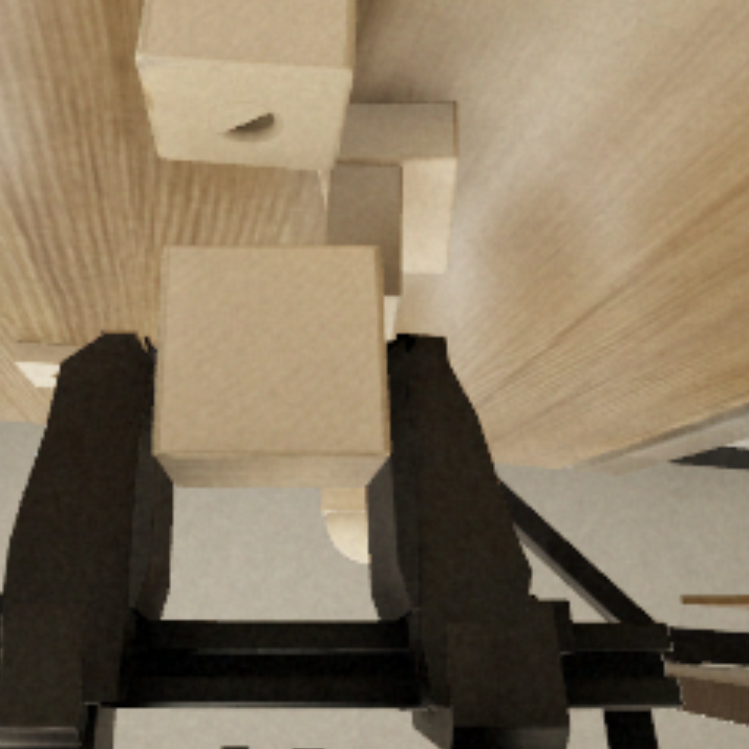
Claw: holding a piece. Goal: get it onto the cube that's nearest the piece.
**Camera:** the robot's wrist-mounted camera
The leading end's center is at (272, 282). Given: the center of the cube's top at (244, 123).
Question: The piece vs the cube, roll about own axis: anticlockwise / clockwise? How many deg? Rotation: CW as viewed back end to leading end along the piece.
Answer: Anticlockwise, 1°

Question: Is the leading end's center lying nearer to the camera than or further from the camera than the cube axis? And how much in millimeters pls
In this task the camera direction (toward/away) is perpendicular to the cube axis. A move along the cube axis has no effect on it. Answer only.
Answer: Further, 7 mm
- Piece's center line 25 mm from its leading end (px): (273, 441)
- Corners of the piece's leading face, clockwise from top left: (162, 242), (384, 242), (361, 314), (183, 314)
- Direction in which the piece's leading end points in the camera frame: [0.00, -0.94, 0.35]
